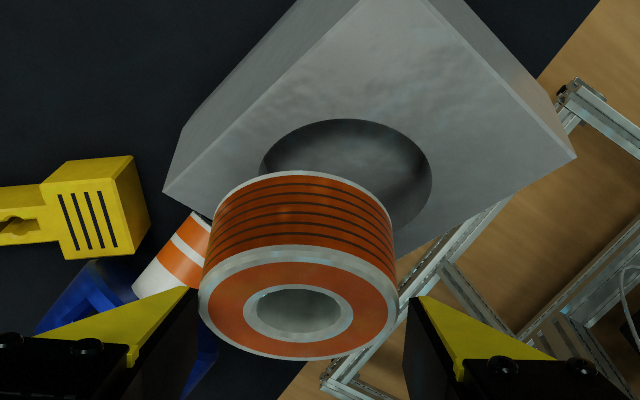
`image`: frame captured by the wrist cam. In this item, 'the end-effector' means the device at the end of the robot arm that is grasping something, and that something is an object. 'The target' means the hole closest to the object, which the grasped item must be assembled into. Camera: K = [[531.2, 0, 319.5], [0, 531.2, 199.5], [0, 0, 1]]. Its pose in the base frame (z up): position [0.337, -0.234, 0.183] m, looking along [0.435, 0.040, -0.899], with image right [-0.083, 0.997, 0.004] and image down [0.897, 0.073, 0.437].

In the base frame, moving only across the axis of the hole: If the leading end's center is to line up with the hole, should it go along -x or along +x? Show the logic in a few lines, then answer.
Move right ≈ 10.5 mm, along [-0.06, 1.00, 0.02]
Move farther from the camera ≈ 2.6 mm, along [0.94, 0.07, -0.35]
x: 10.5 × -0.06 + 2.6 × 0.94 = 1.8 mm
=> +x
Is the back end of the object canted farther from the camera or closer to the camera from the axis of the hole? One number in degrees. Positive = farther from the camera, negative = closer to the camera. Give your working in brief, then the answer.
Leading end at (302, 232)
20 mm back along its center line: (298, 302)
If it were straight, that would be at (298, 301)
The difference has a component of 0.5 px farther from the camera
At about 2.5 px/mm, that's 0.5 / 2.5 = 0.2 mm
Its back end leans asin(0.2 / 20) = 1° that way, so its leading end points closer to the camera
=> +1
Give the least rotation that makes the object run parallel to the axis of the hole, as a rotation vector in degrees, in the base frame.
[0, 0, 0]
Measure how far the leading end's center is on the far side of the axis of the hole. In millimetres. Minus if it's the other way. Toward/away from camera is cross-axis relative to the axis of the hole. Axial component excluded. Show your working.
Leading end at (302, 232), hole at (344, 188)
Gap along the axis ≈ 18.6 mm
Pushed straight in, it lands at (305, 180)
Its miss has a component of 6.8 px closer to the camera
Scale that way ≈ 2.61 px/mm
Offset = 6.8 / 2.61 = 2.6 mm
=> -2.6
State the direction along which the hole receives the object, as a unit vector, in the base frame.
[-0.35, 0.00, -0.94]
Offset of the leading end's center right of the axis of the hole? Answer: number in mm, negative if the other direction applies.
-10.5
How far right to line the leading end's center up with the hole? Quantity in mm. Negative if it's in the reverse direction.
+10.5
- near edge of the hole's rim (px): (348, 118)
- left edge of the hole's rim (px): (257, 186)
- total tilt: 1°
